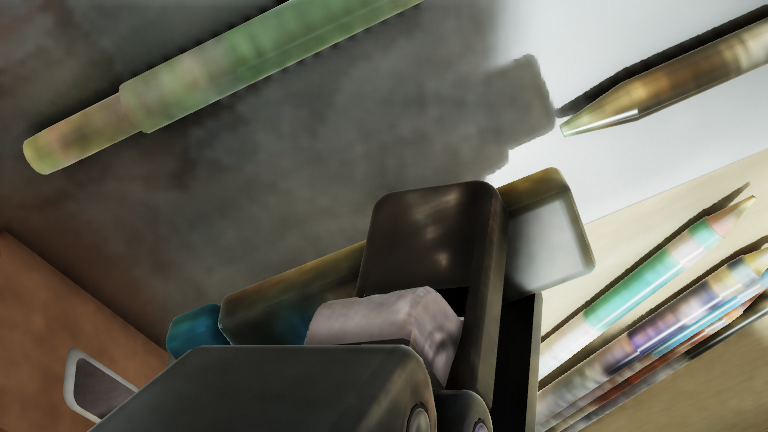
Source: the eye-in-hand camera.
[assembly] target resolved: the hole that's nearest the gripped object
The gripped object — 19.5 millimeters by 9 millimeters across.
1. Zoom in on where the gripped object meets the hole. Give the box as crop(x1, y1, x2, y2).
crop(0, 52, 380, 432)
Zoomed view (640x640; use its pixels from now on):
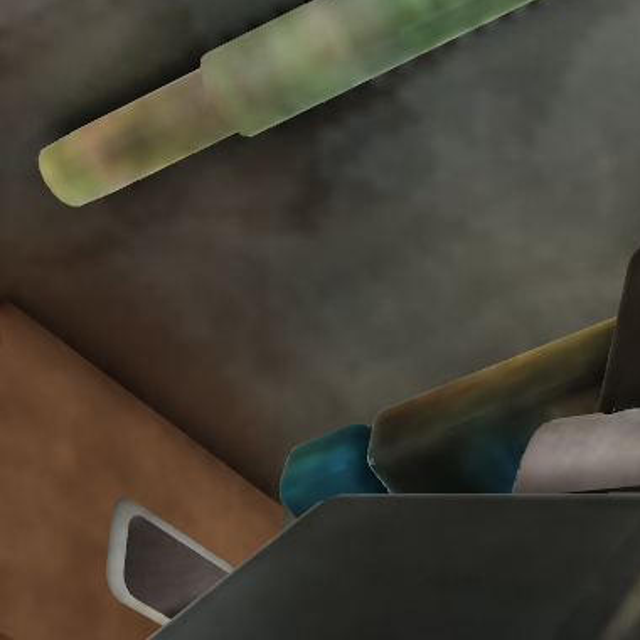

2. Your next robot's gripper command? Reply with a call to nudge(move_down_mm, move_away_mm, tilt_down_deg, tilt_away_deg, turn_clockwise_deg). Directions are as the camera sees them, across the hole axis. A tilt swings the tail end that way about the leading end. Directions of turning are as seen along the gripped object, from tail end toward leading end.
nudge(0.2, 0.2, -2, 1, -16)

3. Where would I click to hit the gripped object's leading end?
(322, 528)

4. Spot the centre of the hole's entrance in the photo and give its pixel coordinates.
(188, 587)

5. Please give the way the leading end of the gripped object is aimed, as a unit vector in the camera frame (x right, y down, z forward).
[-0.91, 0.37, 0.17]

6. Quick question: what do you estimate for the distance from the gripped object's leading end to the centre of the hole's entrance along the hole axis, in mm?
17.8 mm

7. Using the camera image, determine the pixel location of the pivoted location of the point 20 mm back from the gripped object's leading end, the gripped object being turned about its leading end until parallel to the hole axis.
(480, 461)

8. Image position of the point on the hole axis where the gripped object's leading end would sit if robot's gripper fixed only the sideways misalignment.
(323, 529)

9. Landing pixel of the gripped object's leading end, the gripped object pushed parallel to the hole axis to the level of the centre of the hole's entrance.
(187, 586)
